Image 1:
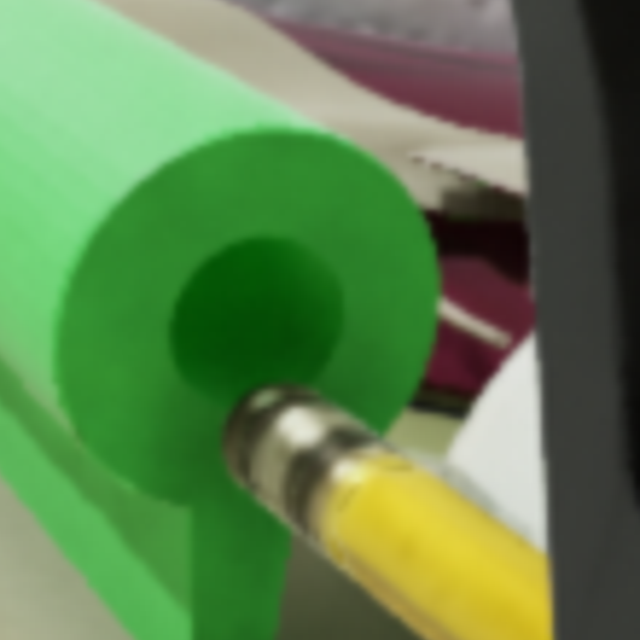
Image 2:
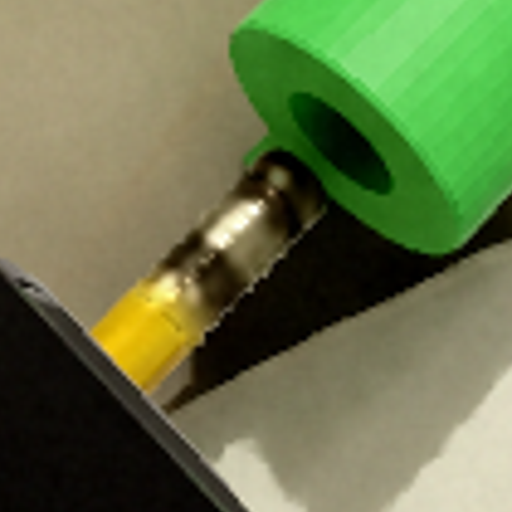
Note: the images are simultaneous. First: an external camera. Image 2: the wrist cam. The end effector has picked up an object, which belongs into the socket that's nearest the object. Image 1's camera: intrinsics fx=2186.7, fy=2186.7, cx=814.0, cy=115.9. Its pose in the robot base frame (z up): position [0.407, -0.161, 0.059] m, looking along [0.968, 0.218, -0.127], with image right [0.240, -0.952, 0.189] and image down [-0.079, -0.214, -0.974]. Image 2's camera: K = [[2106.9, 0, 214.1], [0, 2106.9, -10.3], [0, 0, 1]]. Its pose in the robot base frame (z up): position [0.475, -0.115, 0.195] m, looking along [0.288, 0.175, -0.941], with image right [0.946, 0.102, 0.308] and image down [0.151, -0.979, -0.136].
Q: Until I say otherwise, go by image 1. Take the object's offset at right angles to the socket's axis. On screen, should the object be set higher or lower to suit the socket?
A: higher
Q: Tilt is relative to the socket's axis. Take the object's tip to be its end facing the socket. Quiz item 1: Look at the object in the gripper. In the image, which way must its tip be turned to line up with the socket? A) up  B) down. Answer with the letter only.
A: A
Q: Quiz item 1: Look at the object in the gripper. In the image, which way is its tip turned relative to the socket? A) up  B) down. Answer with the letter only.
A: B
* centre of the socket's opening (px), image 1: (259,323)
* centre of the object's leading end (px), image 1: (270,432)
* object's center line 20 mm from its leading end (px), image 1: (397,528)
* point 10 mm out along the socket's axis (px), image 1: (316,367)
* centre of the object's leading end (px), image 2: (299,175)
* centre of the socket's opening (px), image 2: (340,143)
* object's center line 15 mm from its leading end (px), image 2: (190,289)
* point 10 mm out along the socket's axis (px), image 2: (264,220)
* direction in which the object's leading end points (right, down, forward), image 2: [0.67, -0.65, 0.35]
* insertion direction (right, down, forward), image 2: [0.69, -0.65, 0.32]
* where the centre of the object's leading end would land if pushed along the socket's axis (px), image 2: (319,155)
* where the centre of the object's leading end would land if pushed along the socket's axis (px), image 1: (256,419)
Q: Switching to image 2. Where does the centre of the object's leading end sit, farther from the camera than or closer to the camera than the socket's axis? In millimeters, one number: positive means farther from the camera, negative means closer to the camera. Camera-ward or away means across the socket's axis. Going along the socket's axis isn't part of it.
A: 7.0
